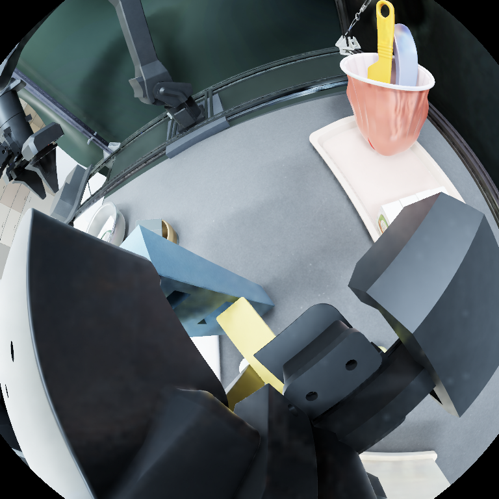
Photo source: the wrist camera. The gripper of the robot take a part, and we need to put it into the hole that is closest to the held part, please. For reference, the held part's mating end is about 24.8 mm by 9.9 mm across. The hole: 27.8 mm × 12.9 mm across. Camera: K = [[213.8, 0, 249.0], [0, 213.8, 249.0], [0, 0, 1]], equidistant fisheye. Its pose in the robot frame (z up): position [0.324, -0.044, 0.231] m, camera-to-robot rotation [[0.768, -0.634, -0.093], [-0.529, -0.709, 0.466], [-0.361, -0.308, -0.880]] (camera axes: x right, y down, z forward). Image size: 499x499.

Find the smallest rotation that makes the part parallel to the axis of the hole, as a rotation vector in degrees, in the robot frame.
[-3, 0, -4]
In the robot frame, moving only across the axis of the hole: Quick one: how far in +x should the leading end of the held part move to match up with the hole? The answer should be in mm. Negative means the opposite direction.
-9.9
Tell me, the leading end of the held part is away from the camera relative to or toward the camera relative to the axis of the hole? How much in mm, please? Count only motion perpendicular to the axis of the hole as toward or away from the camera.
Can't tell exactly from this view: somewhere between 7.0 mm toward and 3.0 mm away. A closer look or another angle would help.
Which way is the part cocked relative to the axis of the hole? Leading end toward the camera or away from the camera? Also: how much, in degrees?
toward, 2°
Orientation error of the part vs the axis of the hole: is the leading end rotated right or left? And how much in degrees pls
left, 5°
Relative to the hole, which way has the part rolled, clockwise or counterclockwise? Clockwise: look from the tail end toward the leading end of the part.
clockwise
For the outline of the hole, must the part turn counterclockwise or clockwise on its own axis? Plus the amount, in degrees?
counterclockwise, 11°
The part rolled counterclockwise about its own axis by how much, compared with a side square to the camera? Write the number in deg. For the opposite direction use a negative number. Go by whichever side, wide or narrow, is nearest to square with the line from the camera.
8
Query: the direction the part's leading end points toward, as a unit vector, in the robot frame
[-0.07, 1.00, 0.06]
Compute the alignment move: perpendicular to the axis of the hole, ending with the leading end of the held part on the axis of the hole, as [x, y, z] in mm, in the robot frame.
[-9.9, 0.0, 5.3]
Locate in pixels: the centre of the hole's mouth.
(215, 313)
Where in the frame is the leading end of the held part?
(230, 307)
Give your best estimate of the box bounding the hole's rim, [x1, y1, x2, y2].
[196, 301, 234, 324]
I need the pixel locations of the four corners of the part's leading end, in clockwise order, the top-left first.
(215, 317), (242, 295), (245, 298), (219, 318)
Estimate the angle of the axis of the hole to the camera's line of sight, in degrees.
72°
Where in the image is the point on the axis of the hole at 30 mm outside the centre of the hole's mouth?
(237, 350)
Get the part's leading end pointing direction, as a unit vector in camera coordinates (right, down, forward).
[-0.60, -0.68, 0.42]
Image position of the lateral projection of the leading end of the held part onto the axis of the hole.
(216, 315)
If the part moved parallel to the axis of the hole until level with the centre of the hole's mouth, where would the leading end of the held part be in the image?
(229, 306)
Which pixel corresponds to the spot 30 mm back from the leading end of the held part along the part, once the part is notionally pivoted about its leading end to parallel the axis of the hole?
(253, 343)
